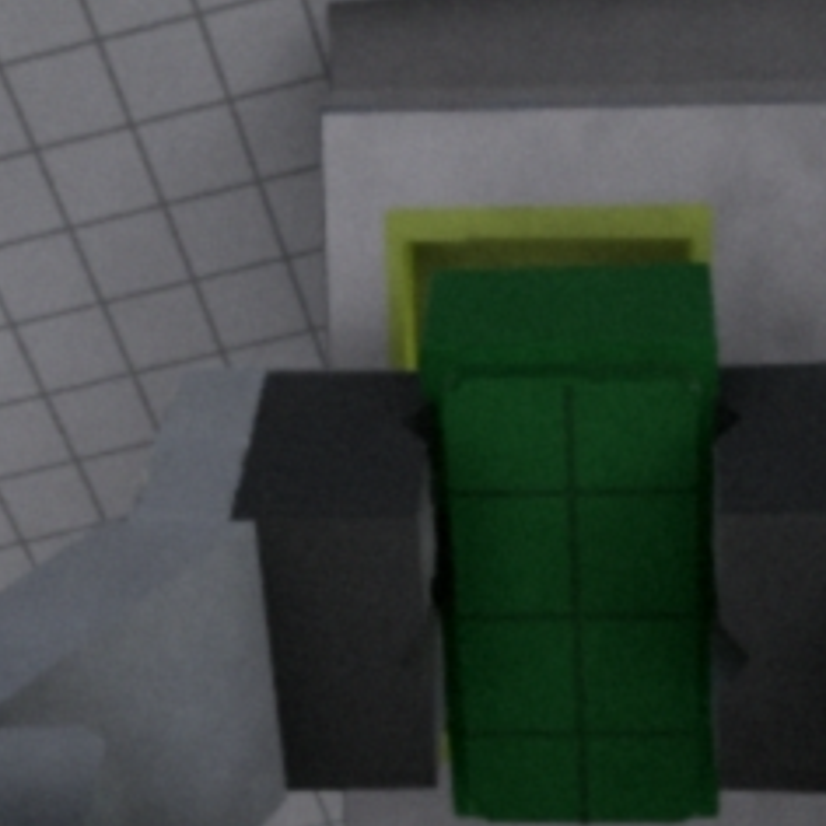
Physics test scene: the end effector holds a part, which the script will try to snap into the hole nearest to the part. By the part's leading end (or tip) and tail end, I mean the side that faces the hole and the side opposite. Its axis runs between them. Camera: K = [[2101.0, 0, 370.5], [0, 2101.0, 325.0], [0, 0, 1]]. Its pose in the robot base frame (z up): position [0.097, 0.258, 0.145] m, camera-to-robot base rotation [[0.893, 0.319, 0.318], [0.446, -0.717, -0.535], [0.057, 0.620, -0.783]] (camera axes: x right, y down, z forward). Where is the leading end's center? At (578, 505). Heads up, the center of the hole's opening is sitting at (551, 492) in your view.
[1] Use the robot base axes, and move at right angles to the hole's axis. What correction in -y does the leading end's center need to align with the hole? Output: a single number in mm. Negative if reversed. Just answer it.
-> 4.6
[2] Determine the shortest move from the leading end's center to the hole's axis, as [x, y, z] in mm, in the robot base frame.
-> [0.2, -4.6, 1.7]
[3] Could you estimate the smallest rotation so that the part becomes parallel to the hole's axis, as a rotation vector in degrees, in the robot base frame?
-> [-13, -7, -2]
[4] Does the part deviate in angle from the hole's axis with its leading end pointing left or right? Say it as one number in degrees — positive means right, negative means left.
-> 0
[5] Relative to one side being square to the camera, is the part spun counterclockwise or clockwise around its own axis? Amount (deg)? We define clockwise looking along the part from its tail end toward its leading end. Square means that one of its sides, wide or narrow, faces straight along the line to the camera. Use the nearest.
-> 3° counterclockwise
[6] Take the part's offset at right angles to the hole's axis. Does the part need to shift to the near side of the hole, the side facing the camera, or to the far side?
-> far
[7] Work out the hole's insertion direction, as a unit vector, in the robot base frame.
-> [0.33, -0.32, -0.89]
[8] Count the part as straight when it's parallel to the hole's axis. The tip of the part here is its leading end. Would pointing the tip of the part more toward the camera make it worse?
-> Yes
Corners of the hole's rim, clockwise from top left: (402, 240), (694, 236), (693, 735), (417, 733)
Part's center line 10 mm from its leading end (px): (576, 600)
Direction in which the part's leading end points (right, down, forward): [0.10, -0.45, 0.89]
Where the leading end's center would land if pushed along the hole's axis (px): (578, 429)
